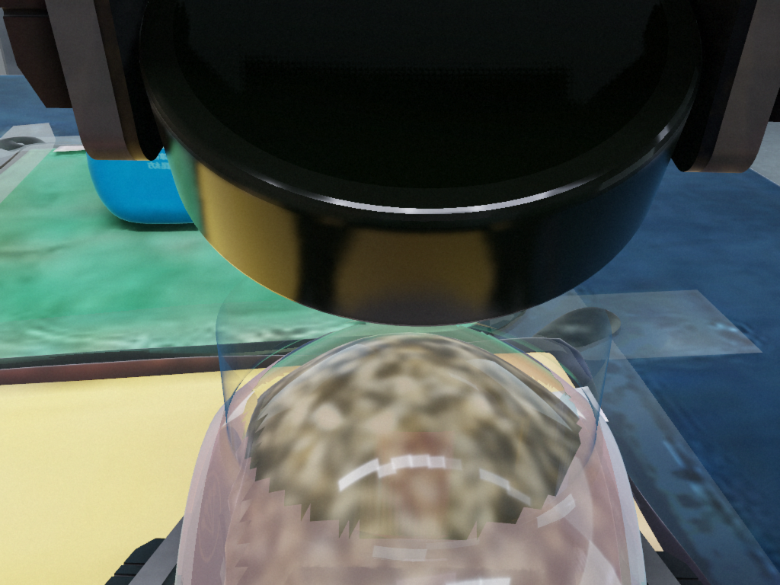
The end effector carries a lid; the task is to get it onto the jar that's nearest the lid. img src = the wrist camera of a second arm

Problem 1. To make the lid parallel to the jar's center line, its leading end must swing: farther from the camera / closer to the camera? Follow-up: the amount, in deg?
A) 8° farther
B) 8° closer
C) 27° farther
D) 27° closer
D
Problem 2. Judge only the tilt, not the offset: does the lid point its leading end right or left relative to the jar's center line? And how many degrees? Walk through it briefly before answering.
Leading end at [414, 125]
10 mm back along its center line: [417, 65]
If it were straight, that would be at [416, 49]
The difference has a component of 1.4 px right
At about 7.9 px/mm, that's 1.4 / 7.9 = 0.2 mm
Its top leans asin(0.2 / 10) = 1° that way, so its leading end points left
Final answer: 1° left
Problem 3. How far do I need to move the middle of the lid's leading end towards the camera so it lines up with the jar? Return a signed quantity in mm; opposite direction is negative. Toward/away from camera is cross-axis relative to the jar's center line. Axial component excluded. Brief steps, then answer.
Leading end at [414, 125], jar at [411, 368]
Gap along the axis ≈ 39.6 mm
Pushed straight on, it lands at [410, 369]
Its miss has a component of 1.3 px closer to the camera
Scale that way ≈ 3.5 px/mm
Offset = 1.3 / 3.5 = 0.4 mm
Final answer: -0.4
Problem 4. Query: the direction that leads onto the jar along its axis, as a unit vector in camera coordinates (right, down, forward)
[0.00, 0.88, 0.47]
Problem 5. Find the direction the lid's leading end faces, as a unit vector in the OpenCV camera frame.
[0.00, 0.57, 0.82]
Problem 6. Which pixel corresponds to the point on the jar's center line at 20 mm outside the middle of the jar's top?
[414, 255]
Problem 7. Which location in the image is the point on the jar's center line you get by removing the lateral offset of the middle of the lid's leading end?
[416, 125]
